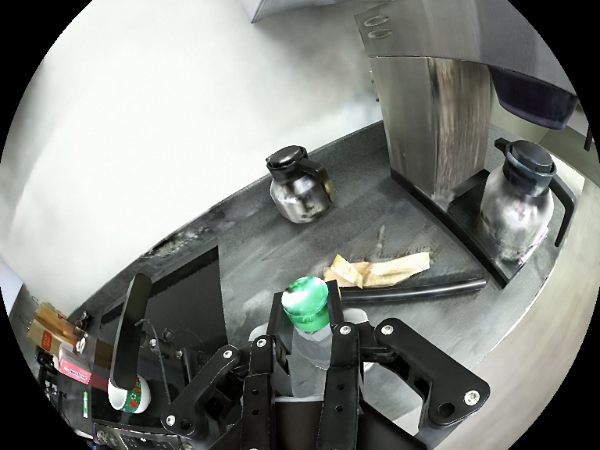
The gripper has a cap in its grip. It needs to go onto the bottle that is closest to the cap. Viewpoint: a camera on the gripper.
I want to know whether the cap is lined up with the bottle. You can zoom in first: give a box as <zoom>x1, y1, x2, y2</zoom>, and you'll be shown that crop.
<zoom>250, 260, 350, 360</zoom>
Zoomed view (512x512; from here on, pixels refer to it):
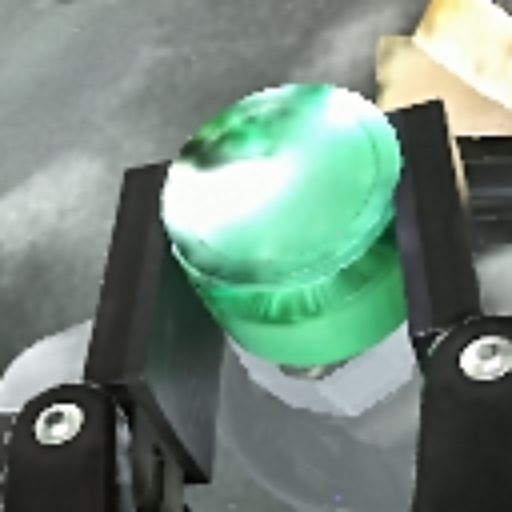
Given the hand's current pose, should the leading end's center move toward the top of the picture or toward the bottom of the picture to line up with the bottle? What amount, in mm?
down, 3 mm
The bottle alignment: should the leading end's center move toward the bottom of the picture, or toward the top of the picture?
down
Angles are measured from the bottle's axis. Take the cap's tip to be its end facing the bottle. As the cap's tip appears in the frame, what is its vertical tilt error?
Tip tilted down
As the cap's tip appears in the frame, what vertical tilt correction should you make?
Tip tilted up
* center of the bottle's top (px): (307, 306)
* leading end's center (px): (320, 265)
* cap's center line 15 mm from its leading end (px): (287, 200)
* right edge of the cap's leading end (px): (436, 249)
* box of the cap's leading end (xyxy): [210, 173, 435, 367]
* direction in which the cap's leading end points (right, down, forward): [0.31, 0.80, 0.51]
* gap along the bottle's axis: 8 mm
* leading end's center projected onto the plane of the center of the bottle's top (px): (338, 284)
